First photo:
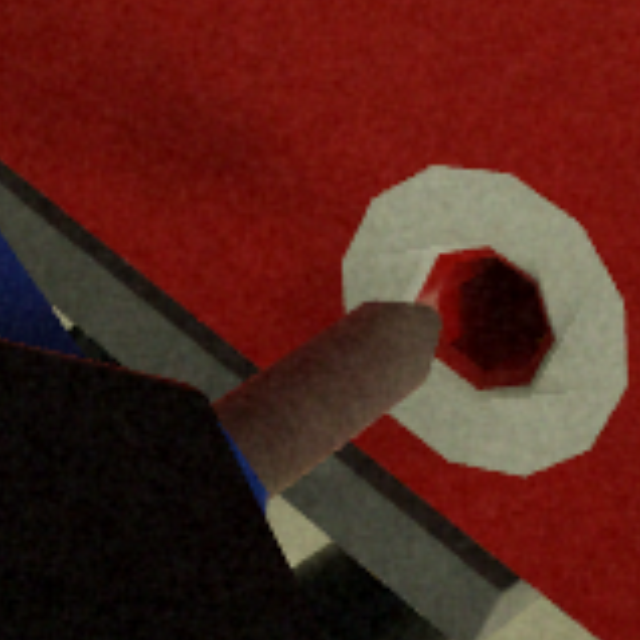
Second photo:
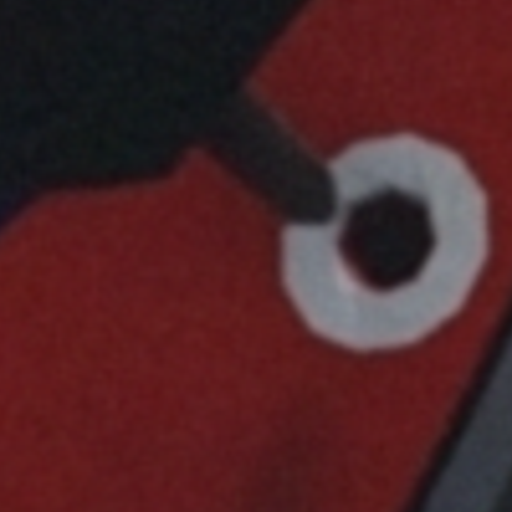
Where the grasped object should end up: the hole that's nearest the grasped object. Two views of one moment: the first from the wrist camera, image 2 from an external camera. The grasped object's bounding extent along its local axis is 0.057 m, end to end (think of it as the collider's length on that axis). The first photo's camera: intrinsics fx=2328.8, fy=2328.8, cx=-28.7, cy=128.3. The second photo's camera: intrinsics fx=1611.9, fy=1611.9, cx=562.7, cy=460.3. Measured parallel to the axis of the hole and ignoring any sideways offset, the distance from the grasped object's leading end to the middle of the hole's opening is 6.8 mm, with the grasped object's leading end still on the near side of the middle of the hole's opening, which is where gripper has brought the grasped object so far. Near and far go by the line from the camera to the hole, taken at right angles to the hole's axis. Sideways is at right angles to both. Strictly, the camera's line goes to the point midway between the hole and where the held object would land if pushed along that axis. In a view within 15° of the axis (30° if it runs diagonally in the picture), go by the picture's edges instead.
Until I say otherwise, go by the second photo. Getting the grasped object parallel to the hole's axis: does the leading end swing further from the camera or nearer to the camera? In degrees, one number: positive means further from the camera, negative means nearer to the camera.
0

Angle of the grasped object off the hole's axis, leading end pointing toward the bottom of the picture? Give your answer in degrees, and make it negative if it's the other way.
3

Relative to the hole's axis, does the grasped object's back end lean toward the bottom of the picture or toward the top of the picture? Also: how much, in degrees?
3 degrees up

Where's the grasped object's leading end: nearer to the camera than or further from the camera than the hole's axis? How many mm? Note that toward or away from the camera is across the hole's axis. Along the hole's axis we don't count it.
2.1 mm further

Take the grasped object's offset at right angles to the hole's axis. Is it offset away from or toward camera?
Away

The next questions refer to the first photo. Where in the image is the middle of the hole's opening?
(478,321)

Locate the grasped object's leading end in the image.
(427,319)

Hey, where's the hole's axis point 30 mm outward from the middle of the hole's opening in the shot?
(198,486)

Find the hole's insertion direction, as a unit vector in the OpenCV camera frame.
[0.66, -0.24, 0.71]

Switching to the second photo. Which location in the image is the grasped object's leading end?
(326,214)

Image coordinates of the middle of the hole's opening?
(383,241)

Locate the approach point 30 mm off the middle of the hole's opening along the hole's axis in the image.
(216,108)

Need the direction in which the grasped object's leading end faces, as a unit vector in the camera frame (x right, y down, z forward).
[0.27, 0.24, 0.93]

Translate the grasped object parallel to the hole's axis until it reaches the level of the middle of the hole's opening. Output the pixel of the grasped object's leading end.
(359,239)

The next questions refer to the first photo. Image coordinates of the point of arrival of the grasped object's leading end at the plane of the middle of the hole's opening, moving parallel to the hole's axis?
(484,286)

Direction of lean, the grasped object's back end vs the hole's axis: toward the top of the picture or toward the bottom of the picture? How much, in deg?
3 degrees down
